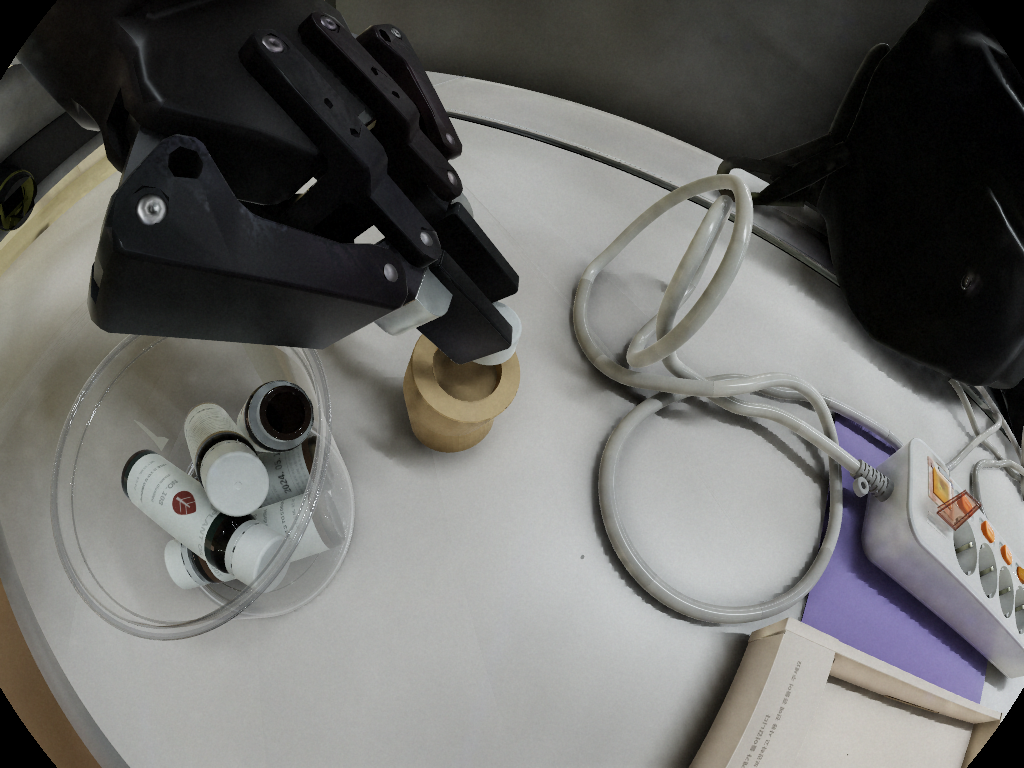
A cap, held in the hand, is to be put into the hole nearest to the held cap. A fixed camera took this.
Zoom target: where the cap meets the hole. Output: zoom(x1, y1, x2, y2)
zoom(380, 280, 560, 460)
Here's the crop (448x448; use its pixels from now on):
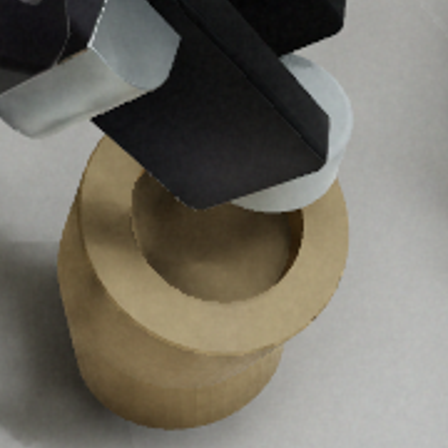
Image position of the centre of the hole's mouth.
(218, 215)
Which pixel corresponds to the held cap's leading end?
(263, 149)
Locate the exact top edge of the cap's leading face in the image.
(262, 92)
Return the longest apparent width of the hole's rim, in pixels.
179 px
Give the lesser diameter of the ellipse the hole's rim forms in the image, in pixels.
162 px
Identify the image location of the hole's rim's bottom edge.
(215, 302)
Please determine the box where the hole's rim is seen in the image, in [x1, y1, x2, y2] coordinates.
[130, 133, 303, 302]
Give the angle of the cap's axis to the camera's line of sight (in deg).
40°
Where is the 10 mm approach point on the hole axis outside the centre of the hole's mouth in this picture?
(237, 191)
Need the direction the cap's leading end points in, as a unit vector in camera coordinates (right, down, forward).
[-0.23, 0.53, 0.82]
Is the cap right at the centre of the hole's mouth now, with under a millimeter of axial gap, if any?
No
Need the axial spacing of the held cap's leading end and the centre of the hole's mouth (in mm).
8 mm
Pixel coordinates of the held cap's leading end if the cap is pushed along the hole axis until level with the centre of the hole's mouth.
(249, 168)
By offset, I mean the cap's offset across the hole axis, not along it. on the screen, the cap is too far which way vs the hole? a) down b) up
b
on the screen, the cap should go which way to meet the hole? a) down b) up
a
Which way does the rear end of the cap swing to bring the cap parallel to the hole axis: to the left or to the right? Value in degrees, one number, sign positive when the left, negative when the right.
-7
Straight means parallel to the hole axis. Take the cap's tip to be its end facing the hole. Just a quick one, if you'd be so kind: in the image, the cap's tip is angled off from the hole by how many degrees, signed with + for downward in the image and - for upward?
+14°
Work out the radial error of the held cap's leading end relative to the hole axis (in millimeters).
9 mm
